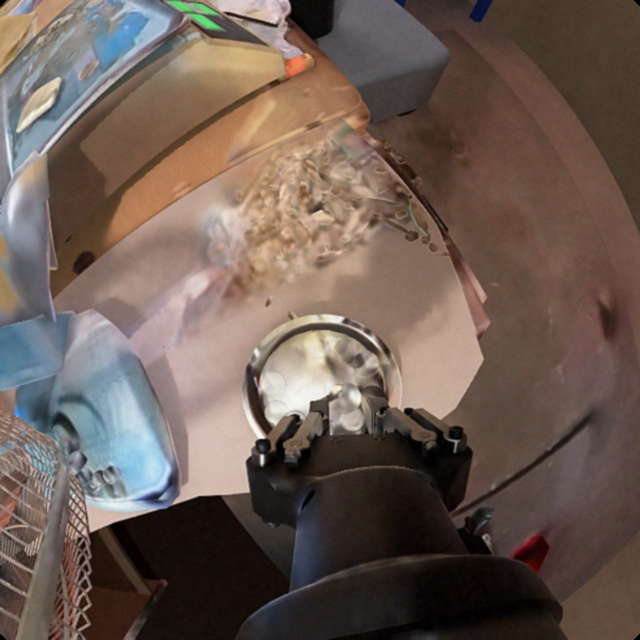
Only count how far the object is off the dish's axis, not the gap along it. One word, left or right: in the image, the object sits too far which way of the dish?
right
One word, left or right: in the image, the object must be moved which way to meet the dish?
left
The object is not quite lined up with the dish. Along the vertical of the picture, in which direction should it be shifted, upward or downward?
Downward
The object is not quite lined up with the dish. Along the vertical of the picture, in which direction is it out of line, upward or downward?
Upward
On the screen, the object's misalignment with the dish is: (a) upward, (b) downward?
(a) upward
